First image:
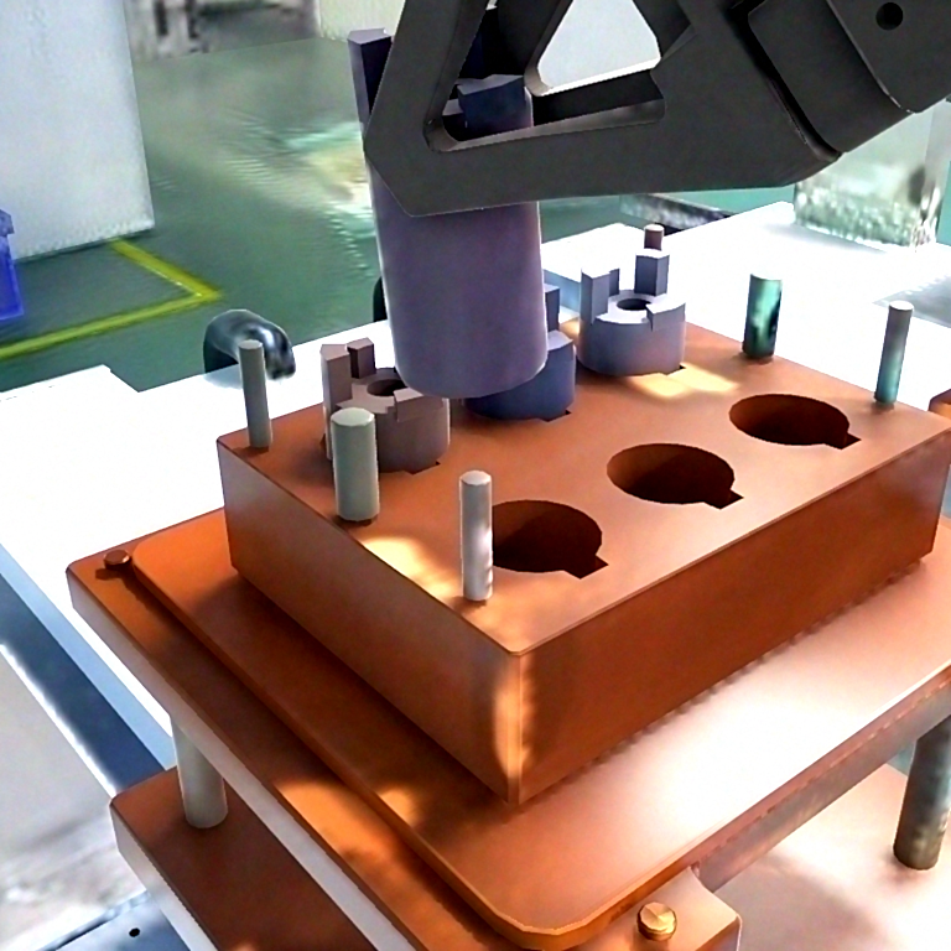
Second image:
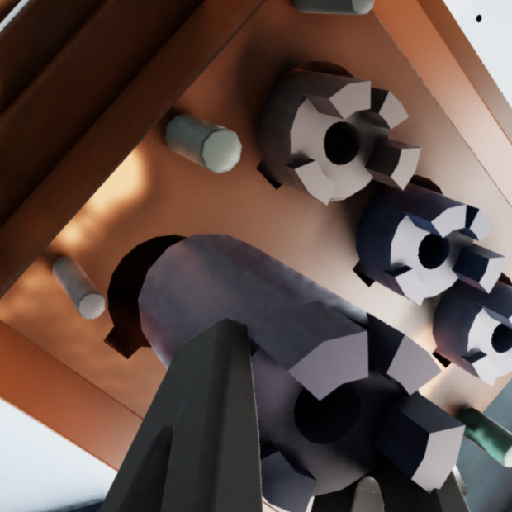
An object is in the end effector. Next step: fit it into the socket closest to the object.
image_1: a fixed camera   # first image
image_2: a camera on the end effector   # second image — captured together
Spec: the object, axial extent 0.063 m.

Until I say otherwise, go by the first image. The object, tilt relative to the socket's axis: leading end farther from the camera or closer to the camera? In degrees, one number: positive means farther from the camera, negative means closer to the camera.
4

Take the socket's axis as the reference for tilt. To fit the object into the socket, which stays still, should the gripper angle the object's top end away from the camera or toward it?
Angle the top end 4 degrees away from the camera.
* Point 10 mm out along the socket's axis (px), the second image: (174, 313)
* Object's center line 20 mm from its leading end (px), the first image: (461, 266)

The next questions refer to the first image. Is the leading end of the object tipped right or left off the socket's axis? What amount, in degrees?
5° right
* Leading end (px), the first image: (472, 364)
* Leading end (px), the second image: (210, 304)
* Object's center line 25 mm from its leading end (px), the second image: (255, 345)

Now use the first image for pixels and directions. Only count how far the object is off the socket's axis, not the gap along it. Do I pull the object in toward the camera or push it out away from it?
Push it out away from the camera, 2 mm.

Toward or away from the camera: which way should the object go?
Away from the camera
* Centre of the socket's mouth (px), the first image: (540, 538)

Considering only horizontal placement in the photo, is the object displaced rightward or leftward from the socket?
It's displaced leftward.

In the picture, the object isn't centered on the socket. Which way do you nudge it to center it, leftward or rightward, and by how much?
Rightward, 14 mm
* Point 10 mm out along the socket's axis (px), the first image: (540, 496)
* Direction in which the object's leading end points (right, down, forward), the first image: [0.09, 0.84, 0.54]
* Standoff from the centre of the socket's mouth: 40 mm
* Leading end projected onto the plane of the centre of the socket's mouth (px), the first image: (474, 542)
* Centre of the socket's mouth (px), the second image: (160, 299)
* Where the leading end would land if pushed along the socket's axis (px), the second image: (148, 247)

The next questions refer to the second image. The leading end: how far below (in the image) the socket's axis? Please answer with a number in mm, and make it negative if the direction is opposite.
-14

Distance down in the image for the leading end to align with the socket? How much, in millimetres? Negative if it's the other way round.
14
